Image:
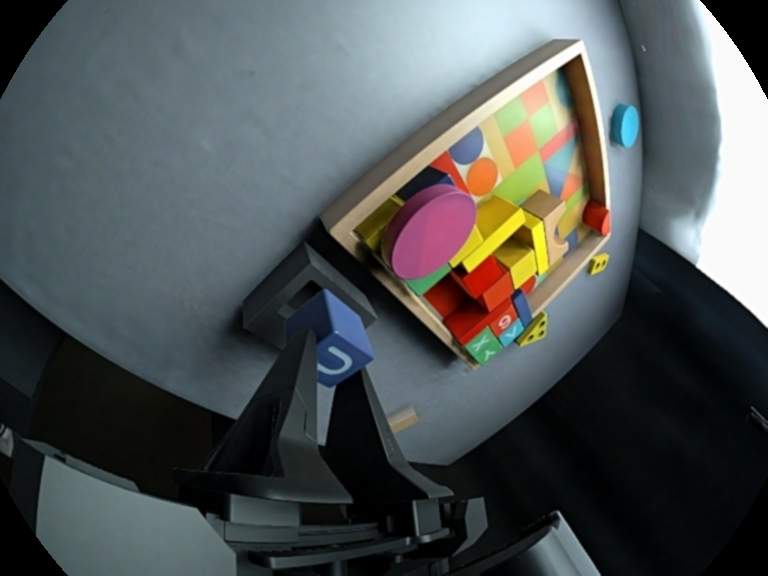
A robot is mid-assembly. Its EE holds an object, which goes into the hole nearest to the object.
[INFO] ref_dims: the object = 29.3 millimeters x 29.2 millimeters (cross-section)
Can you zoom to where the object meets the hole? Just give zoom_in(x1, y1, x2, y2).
zoom_in(200, 190, 400, 390)
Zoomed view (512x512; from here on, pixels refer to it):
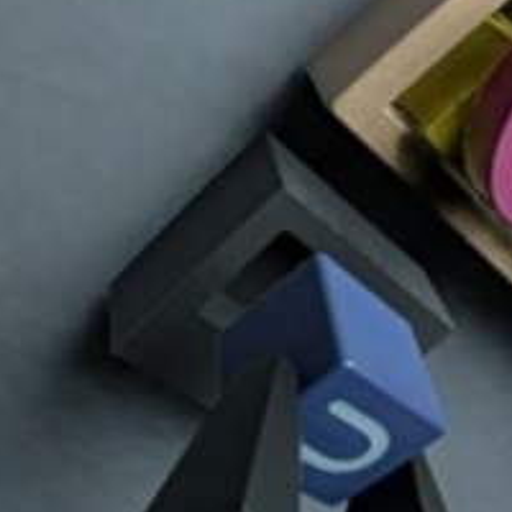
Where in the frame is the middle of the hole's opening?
(283, 303)
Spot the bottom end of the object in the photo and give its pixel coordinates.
(313, 330)
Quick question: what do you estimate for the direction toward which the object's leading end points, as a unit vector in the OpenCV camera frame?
[-0.30, -0.60, 0.74]
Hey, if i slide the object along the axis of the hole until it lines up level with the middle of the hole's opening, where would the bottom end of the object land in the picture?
(288, 255)
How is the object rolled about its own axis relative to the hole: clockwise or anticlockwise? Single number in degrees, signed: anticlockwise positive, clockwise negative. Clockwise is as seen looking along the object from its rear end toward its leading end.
0
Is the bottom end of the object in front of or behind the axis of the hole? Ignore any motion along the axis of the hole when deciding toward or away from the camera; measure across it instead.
in front
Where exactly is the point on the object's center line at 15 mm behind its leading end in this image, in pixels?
(325, 385)
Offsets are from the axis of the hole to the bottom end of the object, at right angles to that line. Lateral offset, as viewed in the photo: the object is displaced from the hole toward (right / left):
Right
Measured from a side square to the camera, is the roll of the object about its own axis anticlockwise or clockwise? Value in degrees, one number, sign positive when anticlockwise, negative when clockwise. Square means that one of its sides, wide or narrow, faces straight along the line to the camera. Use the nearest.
34
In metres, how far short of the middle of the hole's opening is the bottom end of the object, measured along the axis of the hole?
0.0267 m
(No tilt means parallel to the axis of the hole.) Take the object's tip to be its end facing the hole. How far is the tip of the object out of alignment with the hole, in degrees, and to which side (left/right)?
5 degrees, right
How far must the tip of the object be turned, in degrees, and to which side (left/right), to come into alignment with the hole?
5 degrees, left
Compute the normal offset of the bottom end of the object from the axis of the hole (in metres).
0.0136
